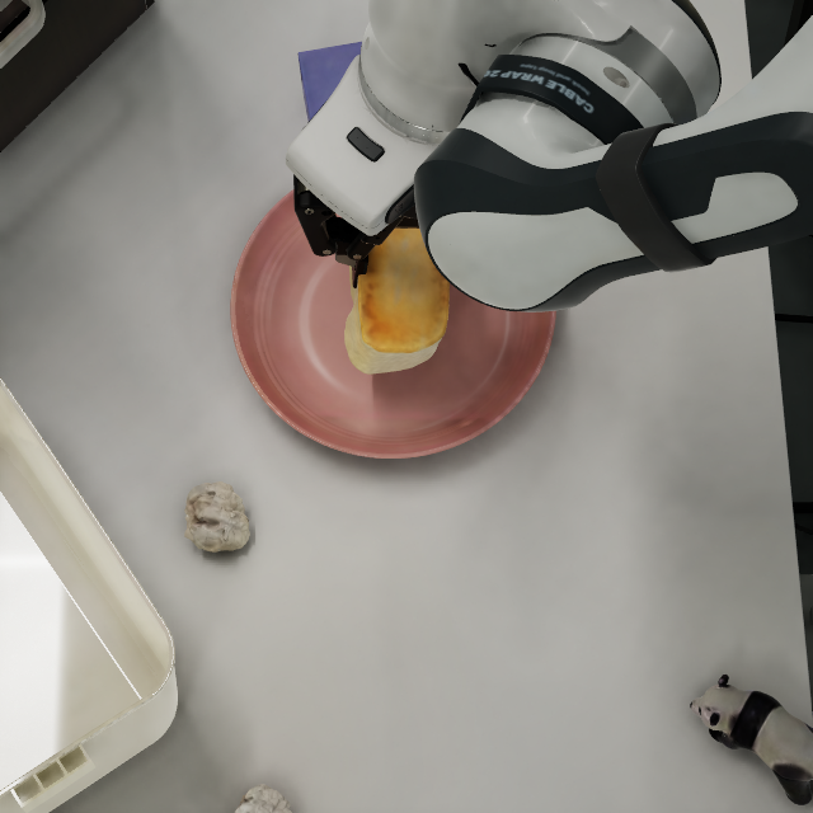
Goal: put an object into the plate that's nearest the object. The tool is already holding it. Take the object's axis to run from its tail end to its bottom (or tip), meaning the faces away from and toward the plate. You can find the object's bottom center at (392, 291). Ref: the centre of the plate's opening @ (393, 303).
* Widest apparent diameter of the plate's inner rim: 317 px
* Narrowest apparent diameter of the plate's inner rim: 291 px
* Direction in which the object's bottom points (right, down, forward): [-0.14, 0.35, 0.93]
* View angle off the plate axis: 22°
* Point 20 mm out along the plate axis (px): (391, 291)
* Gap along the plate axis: 16 mm
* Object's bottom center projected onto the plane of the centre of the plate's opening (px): (393, 302)
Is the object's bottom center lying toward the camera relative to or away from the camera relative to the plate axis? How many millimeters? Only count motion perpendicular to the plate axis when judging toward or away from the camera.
1 mm away
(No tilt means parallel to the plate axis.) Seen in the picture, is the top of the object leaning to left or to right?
right
